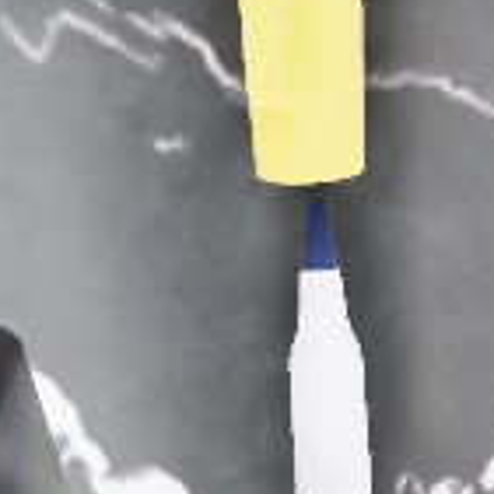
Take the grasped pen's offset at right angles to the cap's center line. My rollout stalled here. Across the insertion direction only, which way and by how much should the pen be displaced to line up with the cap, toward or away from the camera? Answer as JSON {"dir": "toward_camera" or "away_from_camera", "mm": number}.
{"dir": "toward_camera", "mm": 4.1}

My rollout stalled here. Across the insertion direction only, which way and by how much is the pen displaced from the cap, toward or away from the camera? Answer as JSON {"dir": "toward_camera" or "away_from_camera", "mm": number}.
{"dir": "away_from_camera", "mm": 4.1}

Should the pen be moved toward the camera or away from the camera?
toward the camera

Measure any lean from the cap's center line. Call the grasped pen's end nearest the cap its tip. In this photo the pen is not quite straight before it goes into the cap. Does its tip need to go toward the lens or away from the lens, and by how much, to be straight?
Toward the lens, 13°
